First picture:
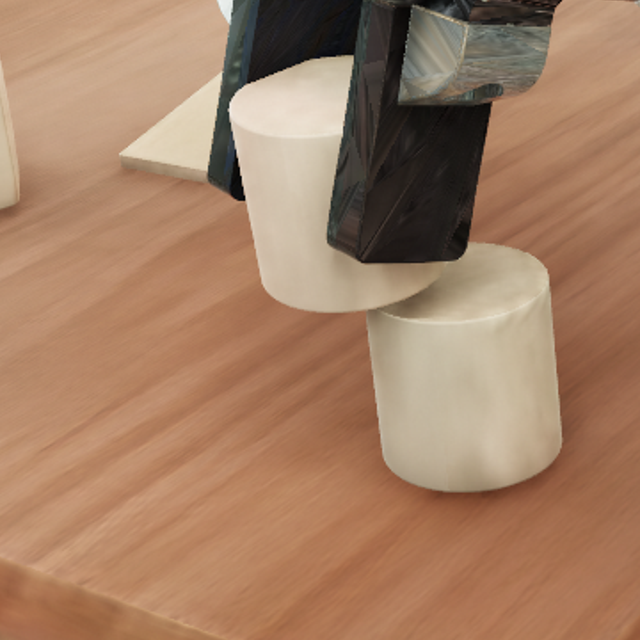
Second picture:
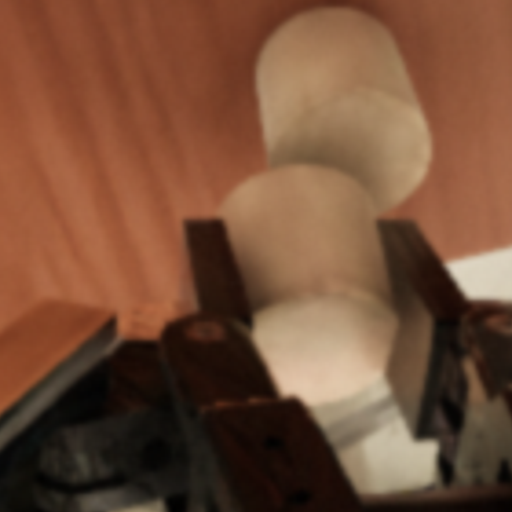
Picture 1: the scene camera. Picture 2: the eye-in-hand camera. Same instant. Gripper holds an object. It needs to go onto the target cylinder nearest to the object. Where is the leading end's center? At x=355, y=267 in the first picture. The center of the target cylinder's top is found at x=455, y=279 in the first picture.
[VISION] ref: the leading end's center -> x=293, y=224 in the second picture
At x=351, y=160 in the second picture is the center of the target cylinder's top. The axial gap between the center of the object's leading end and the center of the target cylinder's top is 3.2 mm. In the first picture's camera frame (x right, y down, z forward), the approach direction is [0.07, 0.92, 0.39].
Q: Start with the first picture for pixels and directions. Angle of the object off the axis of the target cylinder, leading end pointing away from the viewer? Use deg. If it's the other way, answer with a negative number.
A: 3
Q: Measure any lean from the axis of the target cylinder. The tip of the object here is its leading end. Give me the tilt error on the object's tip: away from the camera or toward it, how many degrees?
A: Away from the camera, 3°
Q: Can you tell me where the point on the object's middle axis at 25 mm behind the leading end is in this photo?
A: x=332, y=119
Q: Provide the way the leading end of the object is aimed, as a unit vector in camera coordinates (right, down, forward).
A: [0.11, 0.89, 0.45]
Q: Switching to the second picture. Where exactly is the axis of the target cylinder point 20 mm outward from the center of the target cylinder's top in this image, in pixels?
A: x=372, y=236
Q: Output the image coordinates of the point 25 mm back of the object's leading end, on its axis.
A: x=313, y=333
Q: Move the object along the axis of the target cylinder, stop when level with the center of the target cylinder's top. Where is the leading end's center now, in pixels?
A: x=291, y=213
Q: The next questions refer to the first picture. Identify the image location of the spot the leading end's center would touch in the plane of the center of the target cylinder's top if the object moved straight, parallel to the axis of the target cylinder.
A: x=357, y=286
